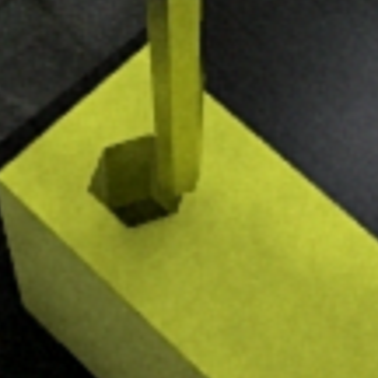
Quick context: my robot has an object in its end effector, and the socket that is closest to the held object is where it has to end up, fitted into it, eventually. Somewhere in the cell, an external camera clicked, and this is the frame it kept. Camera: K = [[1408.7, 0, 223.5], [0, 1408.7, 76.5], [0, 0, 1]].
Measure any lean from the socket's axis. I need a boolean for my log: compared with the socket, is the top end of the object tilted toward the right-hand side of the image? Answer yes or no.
no

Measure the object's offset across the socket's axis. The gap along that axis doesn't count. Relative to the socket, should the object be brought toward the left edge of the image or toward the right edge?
It should be brought toward the left edge.

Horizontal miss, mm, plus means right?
4.2 mm

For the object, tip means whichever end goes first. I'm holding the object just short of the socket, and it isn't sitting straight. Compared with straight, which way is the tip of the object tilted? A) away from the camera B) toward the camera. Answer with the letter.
A

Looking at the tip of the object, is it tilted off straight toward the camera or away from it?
Away
